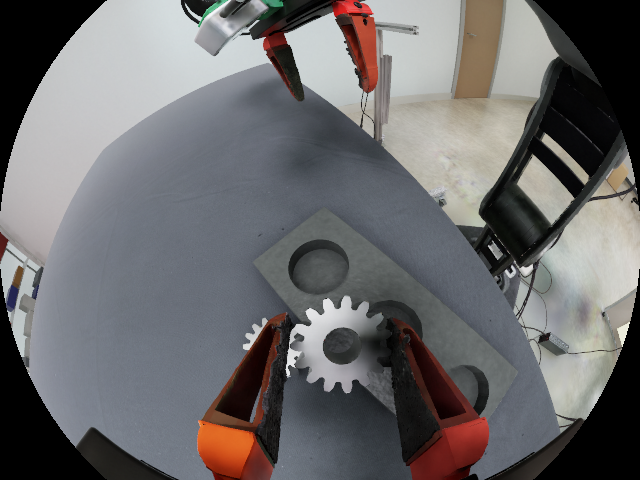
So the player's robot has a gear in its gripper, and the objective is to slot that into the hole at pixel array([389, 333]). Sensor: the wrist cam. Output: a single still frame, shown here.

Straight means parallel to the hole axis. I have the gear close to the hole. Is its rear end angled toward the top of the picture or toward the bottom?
Bottom
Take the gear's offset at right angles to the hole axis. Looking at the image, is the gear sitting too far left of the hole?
Yes
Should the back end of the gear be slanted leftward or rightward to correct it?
It should be slanted leftward.
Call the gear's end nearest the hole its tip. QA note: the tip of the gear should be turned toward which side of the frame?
Right
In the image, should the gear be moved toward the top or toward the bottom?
Top
